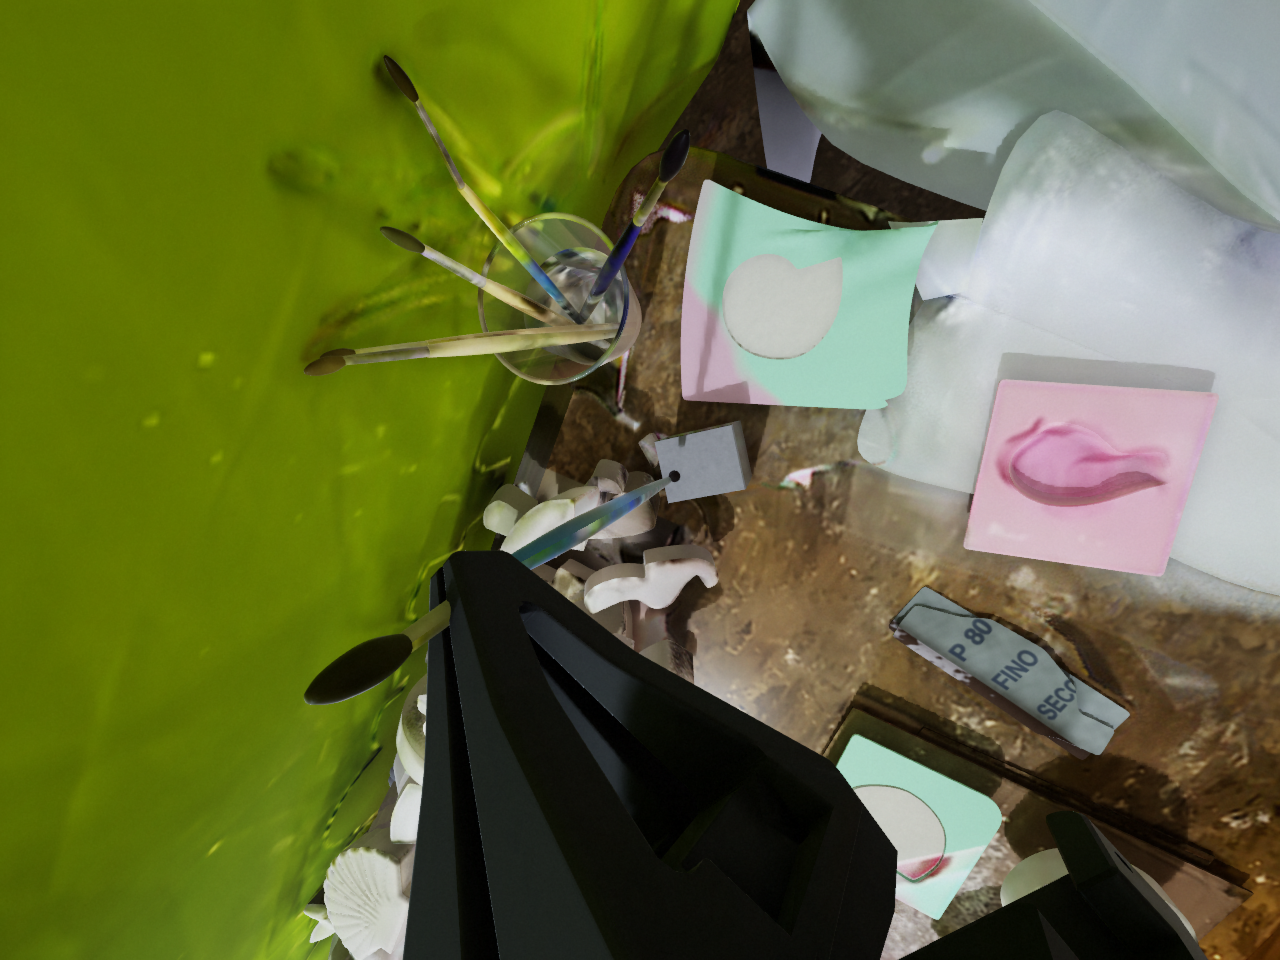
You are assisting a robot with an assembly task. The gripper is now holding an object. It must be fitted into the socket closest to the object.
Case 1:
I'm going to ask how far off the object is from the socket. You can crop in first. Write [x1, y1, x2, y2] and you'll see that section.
[620, 420, 720, 520]
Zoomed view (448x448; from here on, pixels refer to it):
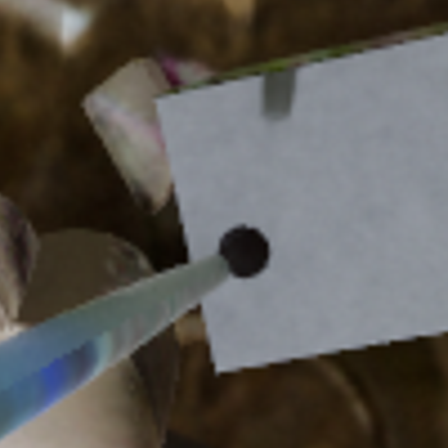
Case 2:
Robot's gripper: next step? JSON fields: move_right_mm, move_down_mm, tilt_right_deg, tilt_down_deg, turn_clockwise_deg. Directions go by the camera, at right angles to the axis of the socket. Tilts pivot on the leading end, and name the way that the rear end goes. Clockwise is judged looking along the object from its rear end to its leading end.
{"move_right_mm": -0.4, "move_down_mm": 0.5, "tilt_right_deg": 0, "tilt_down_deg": 1, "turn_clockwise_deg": 0}
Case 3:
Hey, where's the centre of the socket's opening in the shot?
(244, 252)
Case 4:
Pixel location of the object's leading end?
(214, 270)
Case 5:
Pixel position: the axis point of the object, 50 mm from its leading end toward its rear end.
(87, 346)
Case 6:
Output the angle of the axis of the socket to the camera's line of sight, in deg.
15°
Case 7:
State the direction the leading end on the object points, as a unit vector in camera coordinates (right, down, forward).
[0.27, -0.13, 0.95]
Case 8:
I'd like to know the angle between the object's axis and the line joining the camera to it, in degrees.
15°
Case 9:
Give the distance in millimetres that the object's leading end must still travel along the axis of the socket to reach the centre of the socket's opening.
Can't tell exactly from nearly end-on: about 7 to 34 mm. A side view would help.
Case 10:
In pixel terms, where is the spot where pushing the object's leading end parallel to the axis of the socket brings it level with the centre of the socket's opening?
(247, 247)
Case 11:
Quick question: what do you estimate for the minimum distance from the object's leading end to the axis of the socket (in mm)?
0.6 mm
